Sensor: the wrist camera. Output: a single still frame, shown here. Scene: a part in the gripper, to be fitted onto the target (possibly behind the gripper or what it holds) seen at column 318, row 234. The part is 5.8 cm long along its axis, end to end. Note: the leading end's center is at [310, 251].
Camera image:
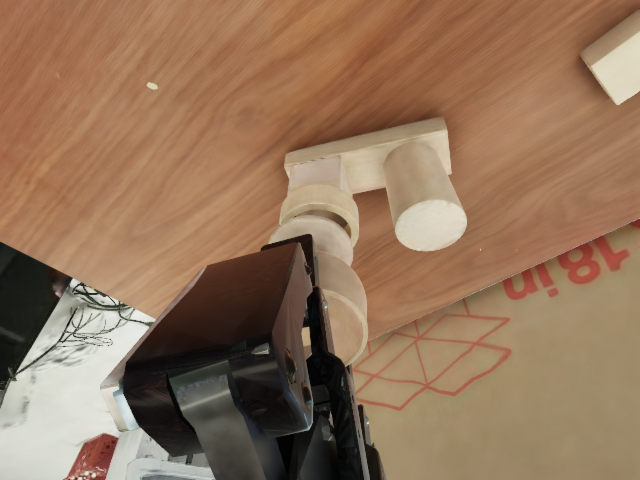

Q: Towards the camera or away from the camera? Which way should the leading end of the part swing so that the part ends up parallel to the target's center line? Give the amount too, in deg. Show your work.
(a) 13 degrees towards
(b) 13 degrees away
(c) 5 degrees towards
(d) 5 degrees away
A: Leading end at [310, 251]
50 mm back along its center line: [307, 321]
If it were straight, that would be at [304, 339]
The difference has a component of 15.4 px towards the camera
At about 1.38 px/mm, that's 15.4 / 1.38 = 11.2 mm
Its tail end leans asin(11.2 / 50) = 13° that way, so its leading end points away from the camera
=> a
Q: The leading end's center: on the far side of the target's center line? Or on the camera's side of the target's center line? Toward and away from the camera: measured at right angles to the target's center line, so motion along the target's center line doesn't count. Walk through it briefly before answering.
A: Leading end at [310, 251], target at [318, 234]
Gap along the axis ≈ 9.9 mm
Pushed straight on, it lands at [311, 236]
Its miss has a component of 2.9 px away from the camera
Scale that way ≈ 1.41 px/mm
Offset = 2.9 / 1.41 = 2.1 mm
=> Far side
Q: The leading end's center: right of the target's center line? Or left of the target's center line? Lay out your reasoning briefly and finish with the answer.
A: Leading end at [310, 251], target at [318, 234]
Gap along the axis ≈ 9.9 mm
Pushed straight on, it lands at [311, 236]
Its miss has a component of 7.4 px left
Scale that way ≈ 1.99 px/mm
Offset = 7.4 / 1.99 = 3.7 mm
=> Left
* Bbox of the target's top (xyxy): [278, 203, 359, 261]
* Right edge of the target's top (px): [359, 236]
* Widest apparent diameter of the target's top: 81 px
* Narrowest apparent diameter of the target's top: 57 px
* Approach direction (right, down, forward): [0.03, -0.71, 0.70]
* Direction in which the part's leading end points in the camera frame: [0.00, -0.54, 0.84]
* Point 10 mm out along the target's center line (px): [317, 248]
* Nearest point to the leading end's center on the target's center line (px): [317, 248]
